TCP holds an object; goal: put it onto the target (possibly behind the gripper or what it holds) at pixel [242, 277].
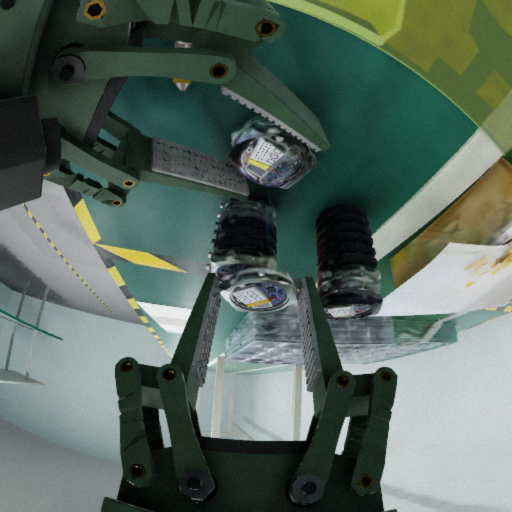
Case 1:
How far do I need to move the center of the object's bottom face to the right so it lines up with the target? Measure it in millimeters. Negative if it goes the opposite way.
-11.9

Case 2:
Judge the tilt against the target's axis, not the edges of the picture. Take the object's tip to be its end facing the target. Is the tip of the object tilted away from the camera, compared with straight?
Yes

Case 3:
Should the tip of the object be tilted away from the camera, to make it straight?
No

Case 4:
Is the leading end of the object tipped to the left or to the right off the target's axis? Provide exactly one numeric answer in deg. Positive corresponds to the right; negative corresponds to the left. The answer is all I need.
-1
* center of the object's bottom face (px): (260, 285)
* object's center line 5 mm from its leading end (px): (259, 292)
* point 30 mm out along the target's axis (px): (238, 321)
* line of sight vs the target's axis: 66°
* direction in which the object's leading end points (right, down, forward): [0.04, -0.78, 0.62]
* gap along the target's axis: 5.5 mm
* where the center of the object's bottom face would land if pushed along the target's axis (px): (260, 278)
